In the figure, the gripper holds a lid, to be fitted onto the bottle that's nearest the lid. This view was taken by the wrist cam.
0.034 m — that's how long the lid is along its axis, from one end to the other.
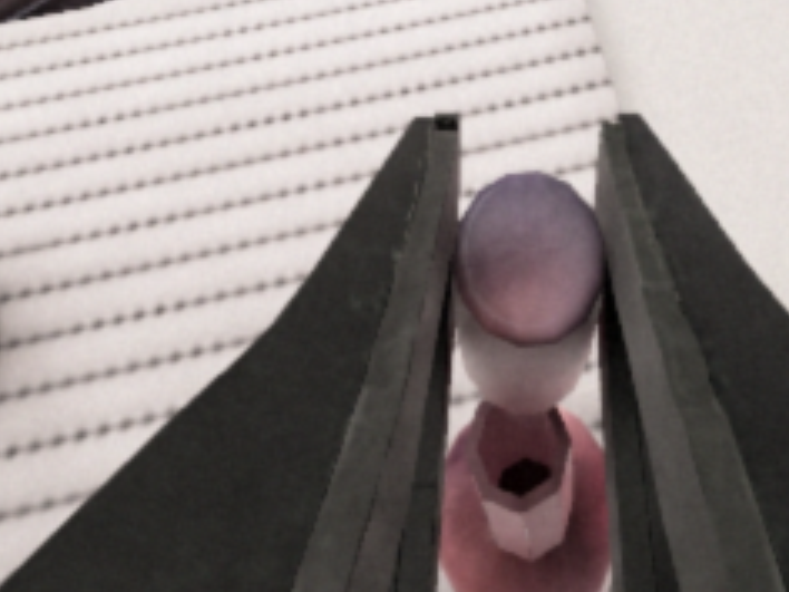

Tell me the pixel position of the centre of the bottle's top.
(517, 444)
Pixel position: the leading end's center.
(524, 331)
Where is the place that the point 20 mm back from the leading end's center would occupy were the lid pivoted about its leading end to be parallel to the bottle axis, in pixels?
(516, 265)
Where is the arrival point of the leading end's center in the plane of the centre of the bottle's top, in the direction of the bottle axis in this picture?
(526, 346)
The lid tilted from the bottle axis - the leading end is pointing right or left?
Left
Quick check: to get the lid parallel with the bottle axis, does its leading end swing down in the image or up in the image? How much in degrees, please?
6.2° down
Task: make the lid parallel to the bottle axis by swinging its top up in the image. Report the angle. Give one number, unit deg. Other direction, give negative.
6.2
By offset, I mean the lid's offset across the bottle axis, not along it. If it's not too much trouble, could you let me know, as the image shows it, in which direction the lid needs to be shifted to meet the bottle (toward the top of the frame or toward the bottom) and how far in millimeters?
Toward the bottom of the frame, 9.8 mm
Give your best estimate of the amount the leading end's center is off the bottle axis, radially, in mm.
9.9
